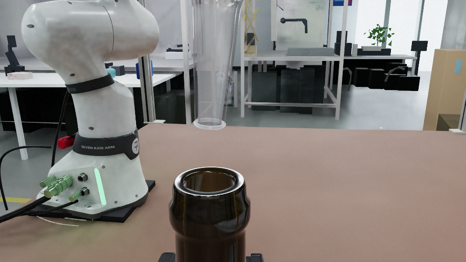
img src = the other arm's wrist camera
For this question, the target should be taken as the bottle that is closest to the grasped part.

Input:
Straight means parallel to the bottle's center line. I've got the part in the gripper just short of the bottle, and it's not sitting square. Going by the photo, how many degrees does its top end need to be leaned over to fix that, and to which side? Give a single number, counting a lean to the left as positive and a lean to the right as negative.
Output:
5°

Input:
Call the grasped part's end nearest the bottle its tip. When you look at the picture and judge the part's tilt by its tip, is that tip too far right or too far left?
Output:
The tip is too far left.

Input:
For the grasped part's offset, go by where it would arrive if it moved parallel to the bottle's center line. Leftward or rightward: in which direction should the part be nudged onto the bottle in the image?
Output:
Leftward

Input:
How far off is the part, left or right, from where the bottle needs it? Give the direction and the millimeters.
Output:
1 mm right

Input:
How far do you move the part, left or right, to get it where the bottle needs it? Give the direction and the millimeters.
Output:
1 mm left
